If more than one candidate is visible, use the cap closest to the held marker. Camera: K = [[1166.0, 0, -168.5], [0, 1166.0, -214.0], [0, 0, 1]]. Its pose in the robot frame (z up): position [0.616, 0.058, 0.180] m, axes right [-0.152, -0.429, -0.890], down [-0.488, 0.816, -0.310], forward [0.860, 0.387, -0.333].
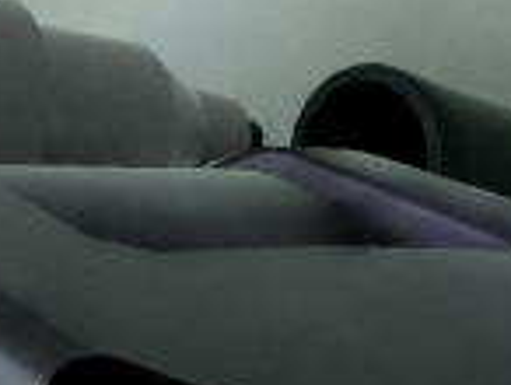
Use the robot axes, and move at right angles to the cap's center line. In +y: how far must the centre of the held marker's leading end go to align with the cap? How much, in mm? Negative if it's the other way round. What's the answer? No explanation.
-4.2
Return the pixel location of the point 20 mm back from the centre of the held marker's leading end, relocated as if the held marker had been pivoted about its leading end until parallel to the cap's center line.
x=80, y=91
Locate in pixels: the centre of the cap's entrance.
x=361, y=158
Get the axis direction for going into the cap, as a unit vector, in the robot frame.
[0.00, 0.00, -1.00]
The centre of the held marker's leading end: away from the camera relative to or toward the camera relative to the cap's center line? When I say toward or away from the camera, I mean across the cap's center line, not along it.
away
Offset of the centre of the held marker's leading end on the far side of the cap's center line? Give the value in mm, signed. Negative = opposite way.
6.0
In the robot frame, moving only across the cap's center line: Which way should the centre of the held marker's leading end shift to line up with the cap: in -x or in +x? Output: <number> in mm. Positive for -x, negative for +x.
4.4
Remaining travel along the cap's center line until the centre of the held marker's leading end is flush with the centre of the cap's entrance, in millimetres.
6.5 mm
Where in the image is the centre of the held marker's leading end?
x=256, y=139
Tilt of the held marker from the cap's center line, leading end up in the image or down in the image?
up
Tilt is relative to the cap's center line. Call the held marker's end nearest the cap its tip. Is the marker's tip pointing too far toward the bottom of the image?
No
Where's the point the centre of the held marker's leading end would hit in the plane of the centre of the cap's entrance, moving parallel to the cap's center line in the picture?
x=309, y=153
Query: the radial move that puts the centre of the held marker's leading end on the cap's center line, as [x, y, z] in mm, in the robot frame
[-4.4, -4.2, 0.0]
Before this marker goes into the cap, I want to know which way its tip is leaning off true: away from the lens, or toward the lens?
Away from the lens
